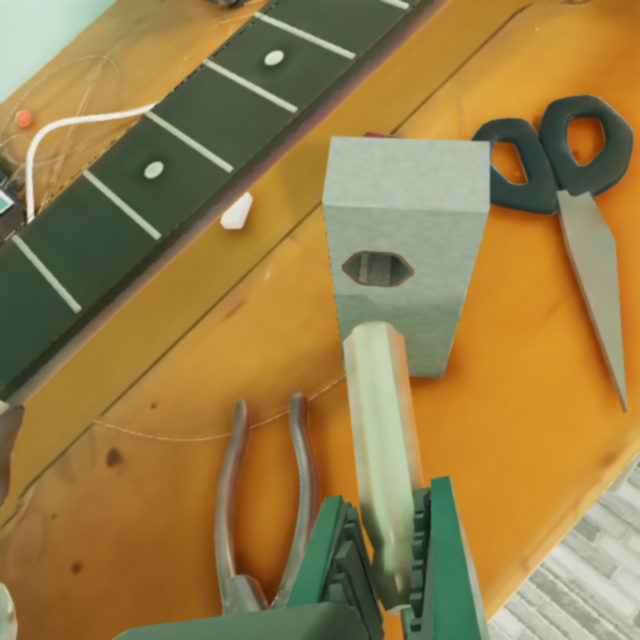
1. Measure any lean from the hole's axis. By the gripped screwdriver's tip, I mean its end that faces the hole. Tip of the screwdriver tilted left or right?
Left
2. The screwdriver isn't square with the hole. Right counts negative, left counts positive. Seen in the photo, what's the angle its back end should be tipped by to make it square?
10°
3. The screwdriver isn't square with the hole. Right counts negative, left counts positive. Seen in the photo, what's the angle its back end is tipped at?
-10°
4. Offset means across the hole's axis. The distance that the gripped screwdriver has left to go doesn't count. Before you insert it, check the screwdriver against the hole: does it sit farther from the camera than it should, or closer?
Closer
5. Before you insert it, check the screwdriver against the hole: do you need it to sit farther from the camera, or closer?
Farther
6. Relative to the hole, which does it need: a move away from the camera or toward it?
away
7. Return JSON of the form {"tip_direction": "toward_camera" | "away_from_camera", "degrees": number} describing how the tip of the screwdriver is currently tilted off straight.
{"tip_direction": "away_from_camera", "degrees": 12}
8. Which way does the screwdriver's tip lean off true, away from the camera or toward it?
Away
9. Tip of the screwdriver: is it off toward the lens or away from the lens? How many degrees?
Away from the lens, 12°
